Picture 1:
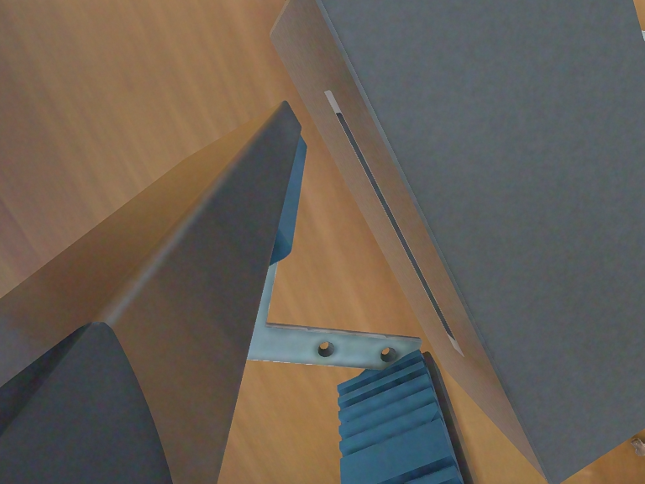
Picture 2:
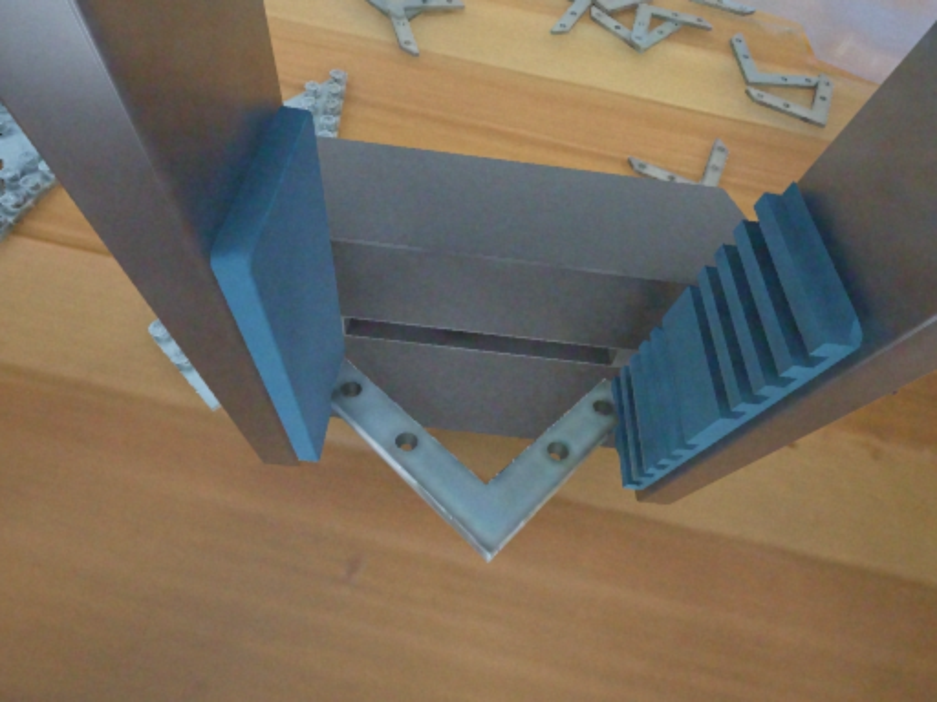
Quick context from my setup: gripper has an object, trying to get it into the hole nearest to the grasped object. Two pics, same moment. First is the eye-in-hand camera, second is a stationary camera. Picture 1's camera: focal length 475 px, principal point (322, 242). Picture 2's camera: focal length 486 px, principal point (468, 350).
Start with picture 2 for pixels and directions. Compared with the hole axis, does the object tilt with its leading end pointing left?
yes
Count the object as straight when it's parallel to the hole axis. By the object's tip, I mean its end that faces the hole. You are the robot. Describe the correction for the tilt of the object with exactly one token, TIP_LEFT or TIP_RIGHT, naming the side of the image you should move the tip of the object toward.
TIP_RIGHT
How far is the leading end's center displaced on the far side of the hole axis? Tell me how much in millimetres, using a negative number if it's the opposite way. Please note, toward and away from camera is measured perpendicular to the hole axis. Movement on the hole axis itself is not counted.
0.2
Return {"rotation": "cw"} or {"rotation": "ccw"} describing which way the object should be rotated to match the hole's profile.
{"rotation": "ccw"}
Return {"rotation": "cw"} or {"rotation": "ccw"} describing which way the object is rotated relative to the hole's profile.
{"rotation": "cw"}
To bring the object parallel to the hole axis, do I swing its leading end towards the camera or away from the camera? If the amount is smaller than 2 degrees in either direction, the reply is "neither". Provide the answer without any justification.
neither
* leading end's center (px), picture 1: (365, 253)
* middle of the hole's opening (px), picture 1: (399, 234)
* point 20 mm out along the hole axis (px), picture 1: (314, 286)
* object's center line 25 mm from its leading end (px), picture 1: (262, 326)
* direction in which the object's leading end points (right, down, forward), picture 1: [0.82, -0.57, 0.03]
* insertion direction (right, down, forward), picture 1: [0.86, -0.51, 0.06]
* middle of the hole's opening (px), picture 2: (480, 342)
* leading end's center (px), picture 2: (478, 370)
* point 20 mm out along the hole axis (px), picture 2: (476, 421)
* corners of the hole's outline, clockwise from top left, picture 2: (343, 317), (618, 349), (611, 365), (345, 334)
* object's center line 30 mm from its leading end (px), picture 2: (487, 523)
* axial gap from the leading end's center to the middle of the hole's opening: 7.9 mm
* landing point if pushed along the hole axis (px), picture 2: (479, 342)
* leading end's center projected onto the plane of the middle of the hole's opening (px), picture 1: (399, 233)
